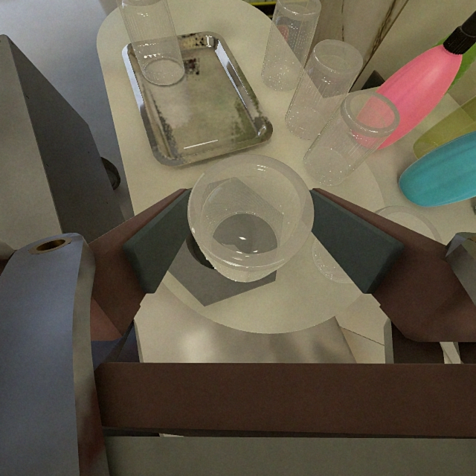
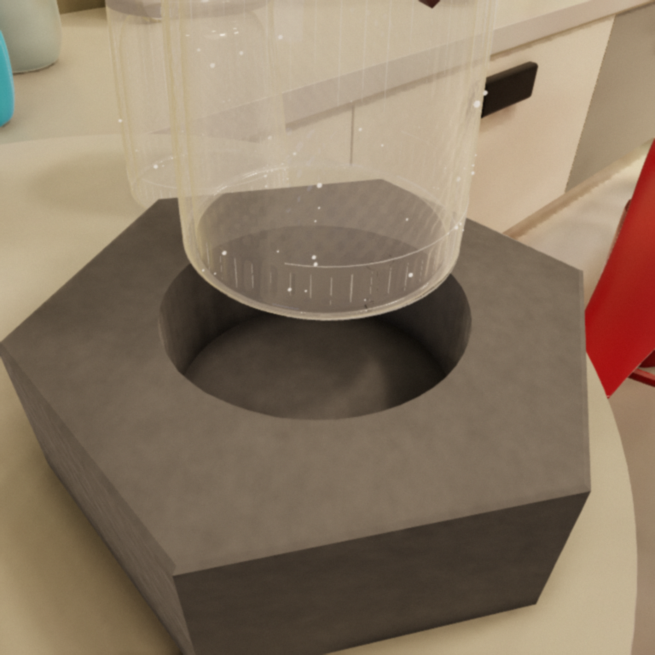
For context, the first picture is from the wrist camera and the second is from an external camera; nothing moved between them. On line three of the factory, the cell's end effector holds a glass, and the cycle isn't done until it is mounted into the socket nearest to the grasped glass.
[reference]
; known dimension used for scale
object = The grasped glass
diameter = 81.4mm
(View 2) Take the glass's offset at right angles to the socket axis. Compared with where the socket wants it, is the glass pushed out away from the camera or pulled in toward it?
Pushed out

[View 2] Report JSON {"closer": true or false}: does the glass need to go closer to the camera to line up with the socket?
{"closer": true}

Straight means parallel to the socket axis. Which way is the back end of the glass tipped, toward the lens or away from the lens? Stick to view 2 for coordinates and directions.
Toward the lens

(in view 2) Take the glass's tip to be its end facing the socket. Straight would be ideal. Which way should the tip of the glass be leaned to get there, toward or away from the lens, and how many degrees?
Toward the lens, 3.4°

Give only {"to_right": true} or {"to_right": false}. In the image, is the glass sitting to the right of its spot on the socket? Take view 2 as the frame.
{"to_right": true}

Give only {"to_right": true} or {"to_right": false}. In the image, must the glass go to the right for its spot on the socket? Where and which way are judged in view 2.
{"to_right": false}

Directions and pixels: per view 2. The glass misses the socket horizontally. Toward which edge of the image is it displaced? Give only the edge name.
right
